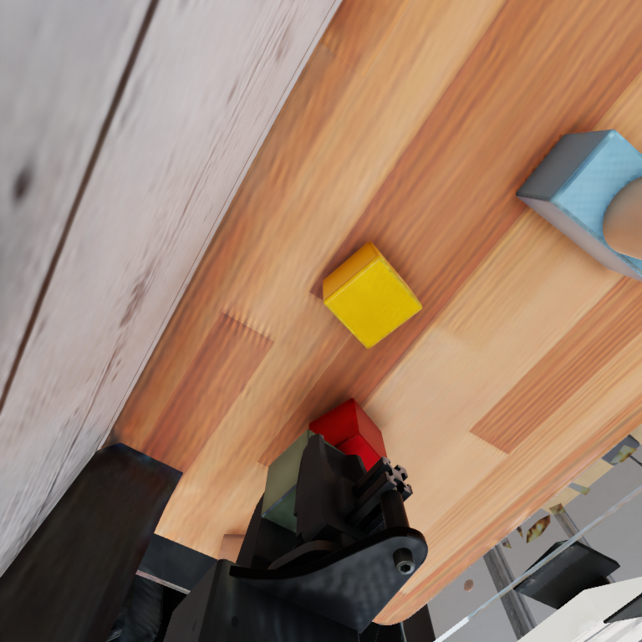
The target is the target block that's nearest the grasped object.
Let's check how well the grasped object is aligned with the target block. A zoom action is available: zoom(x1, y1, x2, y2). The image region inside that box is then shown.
zoom(220, 330, 490, 600)
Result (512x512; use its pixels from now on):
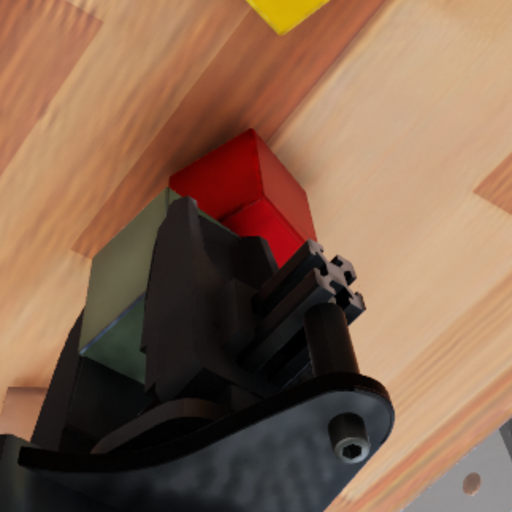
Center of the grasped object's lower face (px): (174, 251)
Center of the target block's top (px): (245, 259)
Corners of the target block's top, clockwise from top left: (164, 250), (262, 194), (325, 268), (229, 318)
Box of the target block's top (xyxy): [164, 194, 325, 318]
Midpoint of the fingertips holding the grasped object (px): (165, 272)
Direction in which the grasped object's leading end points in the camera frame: [-0.02, -0.38, 0.93]
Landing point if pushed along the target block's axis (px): (174, 240)

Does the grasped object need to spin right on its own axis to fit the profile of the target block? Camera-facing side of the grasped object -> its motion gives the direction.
Yes

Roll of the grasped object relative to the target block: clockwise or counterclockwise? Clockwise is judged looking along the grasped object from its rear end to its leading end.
Counterclockwise

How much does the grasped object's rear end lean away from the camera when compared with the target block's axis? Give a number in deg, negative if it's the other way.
-1

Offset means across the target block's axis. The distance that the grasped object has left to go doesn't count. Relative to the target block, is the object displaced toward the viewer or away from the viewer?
Toward the viewer

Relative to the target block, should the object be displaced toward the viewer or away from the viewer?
Away from the viewer

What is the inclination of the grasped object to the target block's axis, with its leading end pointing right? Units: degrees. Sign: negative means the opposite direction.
-1
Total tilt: 1 degree
